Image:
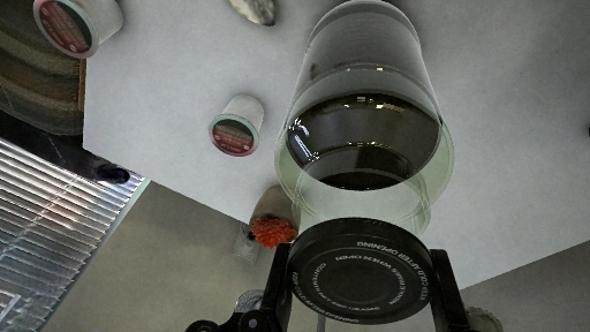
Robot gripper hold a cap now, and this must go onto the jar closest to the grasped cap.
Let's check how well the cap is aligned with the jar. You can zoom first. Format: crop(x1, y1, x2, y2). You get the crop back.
crop(250, 82, 500, 332)
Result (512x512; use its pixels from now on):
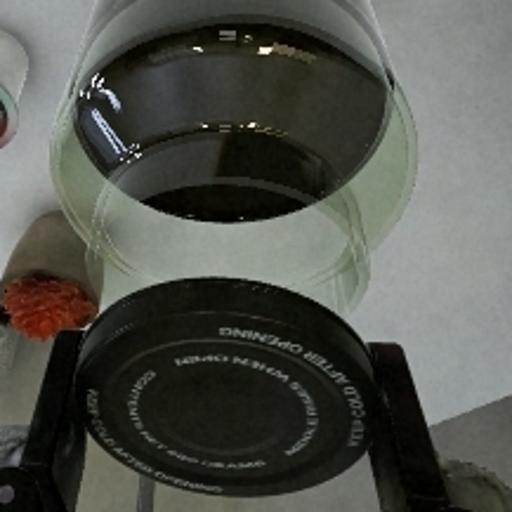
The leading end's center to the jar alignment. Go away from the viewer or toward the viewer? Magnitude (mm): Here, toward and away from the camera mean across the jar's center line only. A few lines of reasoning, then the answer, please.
Leading end at (219, 381), jar at (221, 277)
Gap along the axis ≈ 10.3 mm
Pushed straight on, it lands at (220, 343)
Its miss has a component of 65.1 px away from the viewer
Scale that way ≈ 2.57 px/mm
Offset = 65.1 / 2.57 = 25.3 mm
Final answer: 25.3 mm toward
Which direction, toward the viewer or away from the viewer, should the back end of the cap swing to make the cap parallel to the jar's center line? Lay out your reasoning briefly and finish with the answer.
If it were straight, the cap would be seen about 60° from end-on
It's seen about 53° from end-on
Its back end leans 60 - 53 = 7° toward the viewer, so its leading end points away from the viewer
Final answer: Away
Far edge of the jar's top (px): (220, 354)
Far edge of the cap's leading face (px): (219, 462)
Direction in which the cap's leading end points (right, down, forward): [0.16, -0.57, 0.81]
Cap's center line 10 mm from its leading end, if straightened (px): (219, 422)
